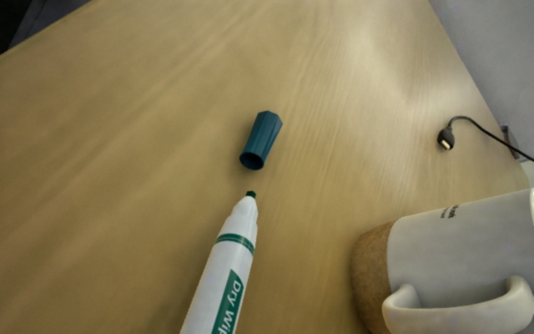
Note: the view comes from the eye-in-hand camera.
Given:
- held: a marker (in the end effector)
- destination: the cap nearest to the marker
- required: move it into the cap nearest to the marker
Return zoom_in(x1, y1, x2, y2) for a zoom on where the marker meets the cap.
zoom_in(210, 130, 310, 230)
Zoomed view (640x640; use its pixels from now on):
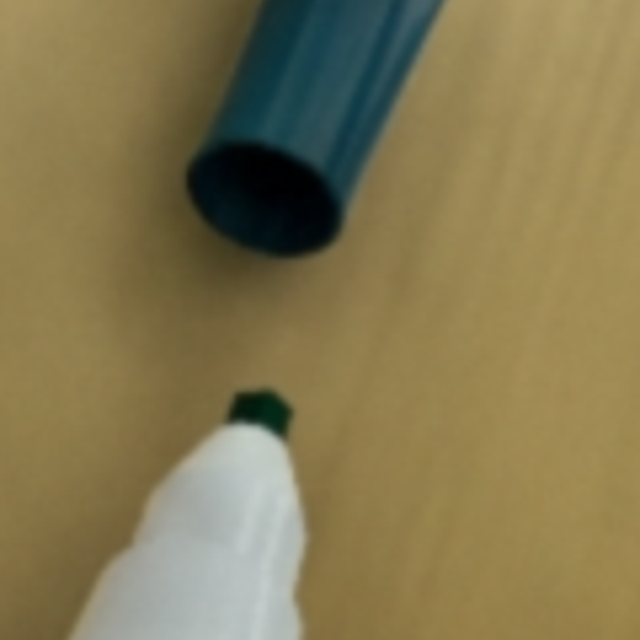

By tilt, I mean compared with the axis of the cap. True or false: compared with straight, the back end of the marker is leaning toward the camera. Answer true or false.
true

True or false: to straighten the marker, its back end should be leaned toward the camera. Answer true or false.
false

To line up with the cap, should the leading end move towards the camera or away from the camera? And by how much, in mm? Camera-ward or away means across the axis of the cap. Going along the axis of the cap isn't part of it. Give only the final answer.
Away, 3 mm

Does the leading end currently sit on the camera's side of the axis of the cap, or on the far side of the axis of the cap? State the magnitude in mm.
Camera's side, 3 mm

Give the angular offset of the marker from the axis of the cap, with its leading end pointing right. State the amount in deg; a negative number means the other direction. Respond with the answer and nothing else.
-3.1

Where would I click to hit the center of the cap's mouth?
(264, 199)

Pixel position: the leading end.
(259, 395)

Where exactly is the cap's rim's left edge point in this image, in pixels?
(195, 169)

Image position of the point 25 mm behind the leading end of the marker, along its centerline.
(188, 623)

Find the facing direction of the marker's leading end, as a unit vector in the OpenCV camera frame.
[0.17, -0.60, 0.78]

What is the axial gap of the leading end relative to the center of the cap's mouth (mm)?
22 mm

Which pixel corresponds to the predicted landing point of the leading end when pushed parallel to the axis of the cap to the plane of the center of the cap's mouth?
(338, 203)
